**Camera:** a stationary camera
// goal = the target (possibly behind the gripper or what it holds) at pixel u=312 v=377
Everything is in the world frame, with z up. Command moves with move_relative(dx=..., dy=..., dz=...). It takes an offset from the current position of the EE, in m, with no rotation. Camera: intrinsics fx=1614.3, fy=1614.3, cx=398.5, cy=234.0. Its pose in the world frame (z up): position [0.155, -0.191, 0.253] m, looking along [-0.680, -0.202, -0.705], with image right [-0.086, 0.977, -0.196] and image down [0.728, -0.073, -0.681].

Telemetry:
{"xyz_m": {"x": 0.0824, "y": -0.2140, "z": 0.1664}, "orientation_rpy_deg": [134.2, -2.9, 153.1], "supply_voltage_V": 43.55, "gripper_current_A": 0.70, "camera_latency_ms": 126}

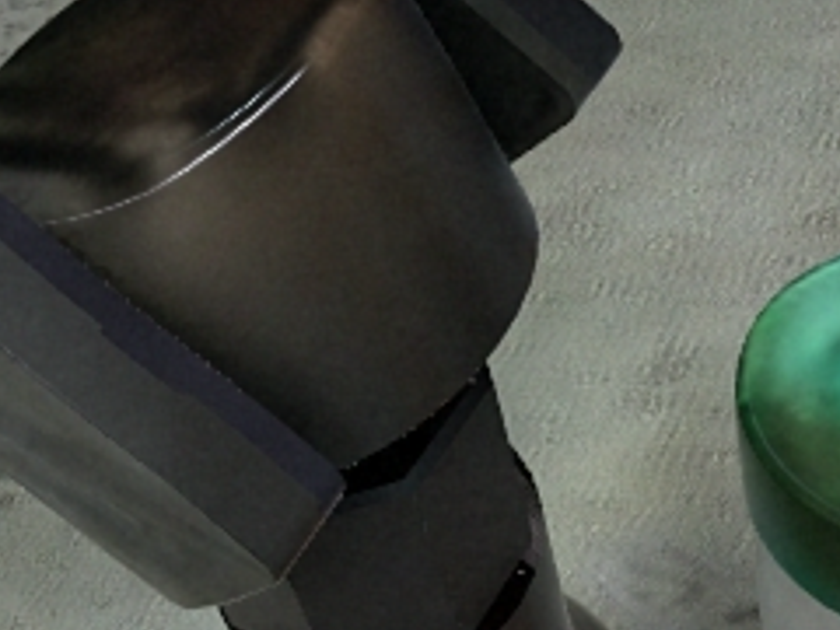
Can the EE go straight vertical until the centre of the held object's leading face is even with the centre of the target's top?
move_relative(dx=0.0000, dy=0.0000, dz=-0.0087)
